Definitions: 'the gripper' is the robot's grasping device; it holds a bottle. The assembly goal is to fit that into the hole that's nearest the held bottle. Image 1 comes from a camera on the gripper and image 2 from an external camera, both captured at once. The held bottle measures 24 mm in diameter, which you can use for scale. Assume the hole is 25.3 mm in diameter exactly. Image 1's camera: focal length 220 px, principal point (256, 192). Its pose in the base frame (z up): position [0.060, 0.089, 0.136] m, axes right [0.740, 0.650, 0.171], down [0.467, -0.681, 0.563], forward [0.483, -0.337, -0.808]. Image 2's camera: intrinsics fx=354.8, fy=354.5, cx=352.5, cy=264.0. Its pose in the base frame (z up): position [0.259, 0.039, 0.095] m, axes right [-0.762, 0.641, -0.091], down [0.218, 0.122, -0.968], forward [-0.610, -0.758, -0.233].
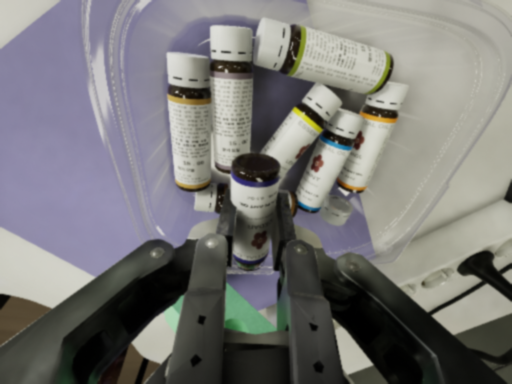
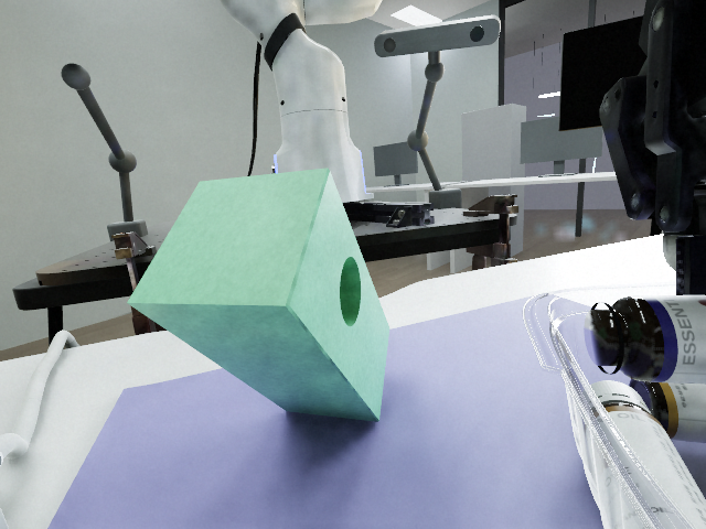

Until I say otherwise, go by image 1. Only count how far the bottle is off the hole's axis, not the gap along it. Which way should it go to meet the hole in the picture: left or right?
Left
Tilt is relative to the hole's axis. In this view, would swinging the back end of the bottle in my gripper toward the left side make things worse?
Yes
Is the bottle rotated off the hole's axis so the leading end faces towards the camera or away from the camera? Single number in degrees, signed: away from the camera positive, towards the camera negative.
+1
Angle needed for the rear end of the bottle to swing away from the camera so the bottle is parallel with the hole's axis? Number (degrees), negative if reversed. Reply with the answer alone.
+1
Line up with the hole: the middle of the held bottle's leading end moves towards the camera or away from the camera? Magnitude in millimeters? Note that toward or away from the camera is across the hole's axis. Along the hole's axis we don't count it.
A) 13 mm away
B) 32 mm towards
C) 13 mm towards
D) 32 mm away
C
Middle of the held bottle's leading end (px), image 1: (248, 259)
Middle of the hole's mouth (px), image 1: (233, 334)
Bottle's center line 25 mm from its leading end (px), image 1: (251, 231)
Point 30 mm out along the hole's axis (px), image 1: (236, 315)
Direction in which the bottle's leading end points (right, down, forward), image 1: [-0.07, 0.83, 0.56]
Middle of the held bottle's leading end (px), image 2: (594, 337)
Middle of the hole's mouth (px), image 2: (351, 291)
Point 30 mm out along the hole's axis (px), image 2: (436, 291)
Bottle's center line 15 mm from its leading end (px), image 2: (654, 338)
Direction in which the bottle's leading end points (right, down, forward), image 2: [-0.97, 0.03, 0.23]
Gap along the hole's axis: 75 mm
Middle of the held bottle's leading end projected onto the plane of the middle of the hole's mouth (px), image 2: (349, 328)
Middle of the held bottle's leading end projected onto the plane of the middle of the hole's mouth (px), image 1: (238, 318)
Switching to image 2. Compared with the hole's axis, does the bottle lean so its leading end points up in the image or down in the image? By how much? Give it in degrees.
1° down
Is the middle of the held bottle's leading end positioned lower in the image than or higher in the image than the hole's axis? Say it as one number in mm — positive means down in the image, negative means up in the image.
+13
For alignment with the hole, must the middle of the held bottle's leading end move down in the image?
No
